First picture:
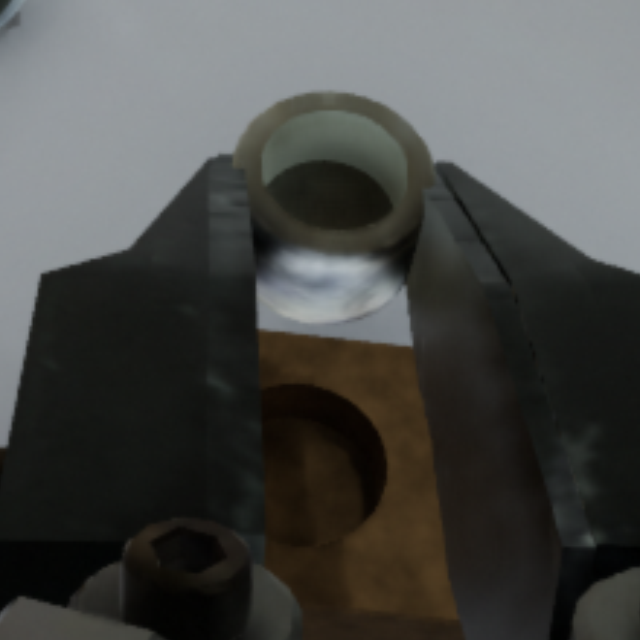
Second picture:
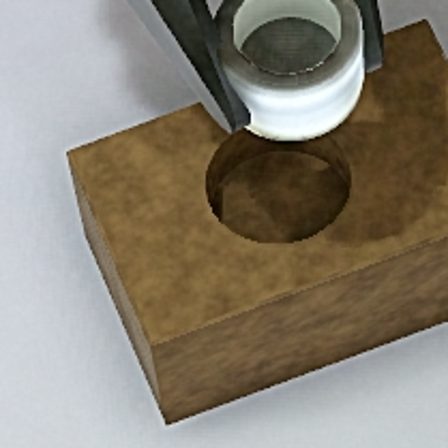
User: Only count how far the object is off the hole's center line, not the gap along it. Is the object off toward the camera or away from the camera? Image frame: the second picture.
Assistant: toward the camera
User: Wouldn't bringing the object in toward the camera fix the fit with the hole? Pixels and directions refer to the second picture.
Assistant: No
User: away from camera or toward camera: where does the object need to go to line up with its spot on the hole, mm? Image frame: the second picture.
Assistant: away from camera, 4.8 mm
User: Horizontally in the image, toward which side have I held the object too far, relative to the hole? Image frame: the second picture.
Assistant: The right.
